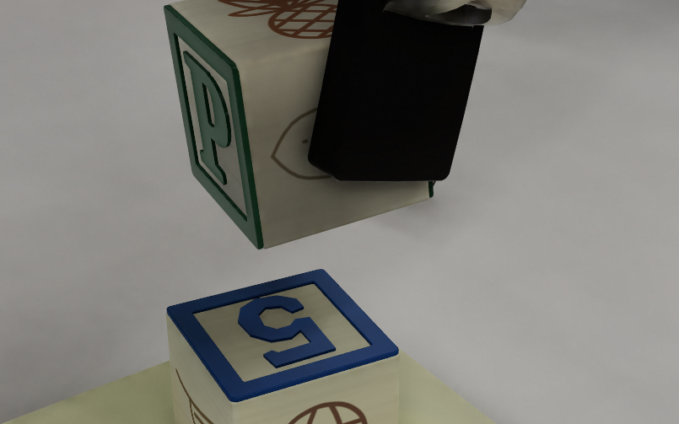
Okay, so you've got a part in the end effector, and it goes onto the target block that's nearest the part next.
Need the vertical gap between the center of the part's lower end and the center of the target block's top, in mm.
23.1 mm

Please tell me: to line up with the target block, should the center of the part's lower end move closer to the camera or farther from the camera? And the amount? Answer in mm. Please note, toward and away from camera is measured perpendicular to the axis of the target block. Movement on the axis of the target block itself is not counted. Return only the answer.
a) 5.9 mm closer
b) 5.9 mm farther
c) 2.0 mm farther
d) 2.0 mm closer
a

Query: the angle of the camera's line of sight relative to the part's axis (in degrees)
62°

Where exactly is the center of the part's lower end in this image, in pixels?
(310, 187)

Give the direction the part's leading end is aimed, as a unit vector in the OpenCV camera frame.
[0.02, 0.84, 0.54]

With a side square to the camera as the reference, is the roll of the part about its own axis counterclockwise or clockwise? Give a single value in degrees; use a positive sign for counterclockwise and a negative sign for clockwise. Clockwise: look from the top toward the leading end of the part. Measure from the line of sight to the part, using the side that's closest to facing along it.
21

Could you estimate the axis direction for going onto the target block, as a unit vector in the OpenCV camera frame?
[-0.06, 0.85, 0.52]

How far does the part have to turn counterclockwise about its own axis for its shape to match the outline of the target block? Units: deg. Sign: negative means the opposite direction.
2

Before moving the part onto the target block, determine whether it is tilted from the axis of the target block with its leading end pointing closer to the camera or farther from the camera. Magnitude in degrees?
farther, 1°

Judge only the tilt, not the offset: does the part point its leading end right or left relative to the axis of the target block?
right

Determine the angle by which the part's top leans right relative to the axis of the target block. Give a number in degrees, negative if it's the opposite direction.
-5

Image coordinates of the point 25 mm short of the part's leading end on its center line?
(293, 40)

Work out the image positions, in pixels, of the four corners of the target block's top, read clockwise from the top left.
(162, 307), (322, 266), (402, 349), (230, 400)

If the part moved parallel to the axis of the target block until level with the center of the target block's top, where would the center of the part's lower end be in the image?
(312, 307)

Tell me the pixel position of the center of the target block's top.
(280, 327)
